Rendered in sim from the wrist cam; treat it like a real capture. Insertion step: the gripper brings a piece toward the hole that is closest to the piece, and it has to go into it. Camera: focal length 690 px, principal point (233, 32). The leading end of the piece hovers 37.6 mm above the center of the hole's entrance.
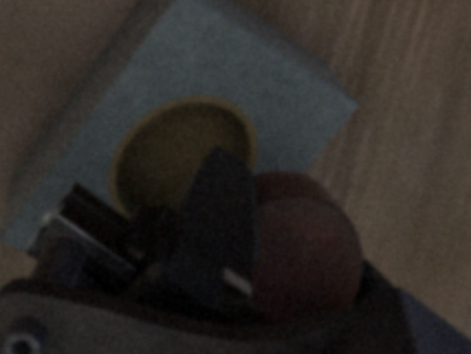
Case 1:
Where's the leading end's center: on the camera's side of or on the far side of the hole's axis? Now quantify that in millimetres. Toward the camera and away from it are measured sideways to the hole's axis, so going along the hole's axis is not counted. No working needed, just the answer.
4.6 mm to the far side
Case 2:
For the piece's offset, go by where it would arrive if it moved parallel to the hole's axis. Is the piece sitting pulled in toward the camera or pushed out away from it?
Pushed out away from the camera, 4.6 mm.
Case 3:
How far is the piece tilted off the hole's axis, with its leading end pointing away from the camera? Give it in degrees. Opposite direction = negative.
14
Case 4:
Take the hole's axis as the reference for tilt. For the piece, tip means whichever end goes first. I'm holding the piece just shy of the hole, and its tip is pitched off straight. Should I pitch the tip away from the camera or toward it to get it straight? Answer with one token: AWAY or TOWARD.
TOWARD
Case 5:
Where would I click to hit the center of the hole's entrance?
(184, 167)
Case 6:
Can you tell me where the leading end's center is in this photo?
(265, 248)
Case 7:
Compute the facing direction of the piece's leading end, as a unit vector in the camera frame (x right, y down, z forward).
[-0.11, -0.12, 0.99]
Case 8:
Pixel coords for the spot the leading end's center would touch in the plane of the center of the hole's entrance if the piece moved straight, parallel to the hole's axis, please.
(235, 165)
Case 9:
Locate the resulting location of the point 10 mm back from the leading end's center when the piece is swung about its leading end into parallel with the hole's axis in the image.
(275, 277)
